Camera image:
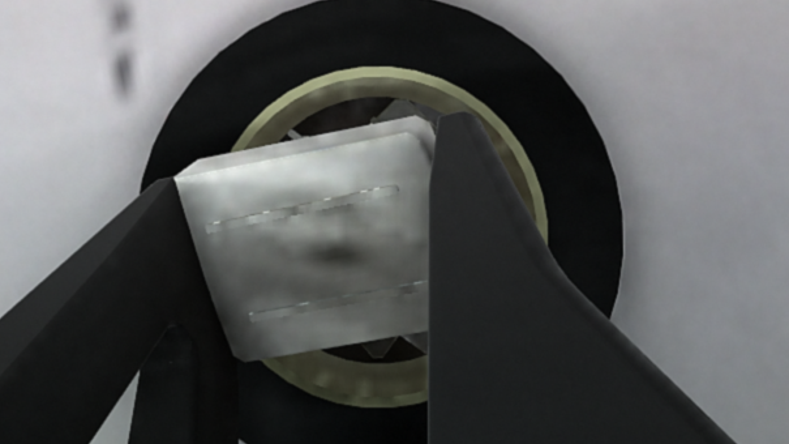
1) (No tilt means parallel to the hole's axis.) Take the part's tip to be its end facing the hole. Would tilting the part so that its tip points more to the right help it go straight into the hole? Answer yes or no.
no
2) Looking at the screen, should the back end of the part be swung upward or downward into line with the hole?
upward
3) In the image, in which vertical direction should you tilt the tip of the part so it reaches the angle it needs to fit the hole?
Down
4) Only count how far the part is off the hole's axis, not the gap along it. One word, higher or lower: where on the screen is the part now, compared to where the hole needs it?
higher
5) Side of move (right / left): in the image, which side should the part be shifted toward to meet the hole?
Right
